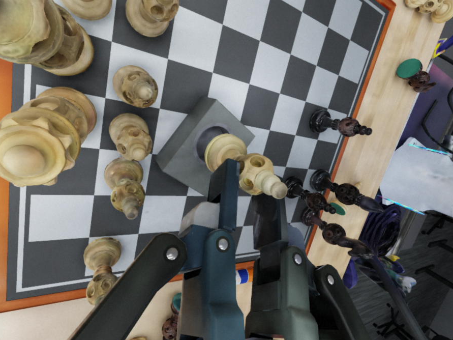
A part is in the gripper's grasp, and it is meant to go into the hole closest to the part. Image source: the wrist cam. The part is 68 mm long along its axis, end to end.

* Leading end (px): [223, 153]
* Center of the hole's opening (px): [214, 145]
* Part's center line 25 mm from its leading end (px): [240, 164]
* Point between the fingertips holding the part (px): [245, 175]
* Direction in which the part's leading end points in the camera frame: [-0.42, -0.27, 0.87]
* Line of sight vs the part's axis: 28°
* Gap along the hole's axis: 31.5 mm
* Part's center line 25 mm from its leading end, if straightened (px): [241, 166]
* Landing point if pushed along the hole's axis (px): [206, 142]
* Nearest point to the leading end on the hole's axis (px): [232, 157]

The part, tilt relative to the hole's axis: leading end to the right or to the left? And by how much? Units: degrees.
3° right

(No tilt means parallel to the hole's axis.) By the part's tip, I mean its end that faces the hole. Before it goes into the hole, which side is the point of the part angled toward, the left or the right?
It's angled toward the right.

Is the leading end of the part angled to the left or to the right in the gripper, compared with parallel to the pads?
Left

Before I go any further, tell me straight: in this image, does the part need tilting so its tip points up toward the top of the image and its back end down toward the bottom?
Yes

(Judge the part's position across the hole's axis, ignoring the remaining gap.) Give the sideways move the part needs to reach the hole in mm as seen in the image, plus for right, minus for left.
+7.3 mm

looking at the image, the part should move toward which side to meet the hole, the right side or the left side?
the right side

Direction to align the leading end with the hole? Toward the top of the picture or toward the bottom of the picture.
Down
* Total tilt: 4°
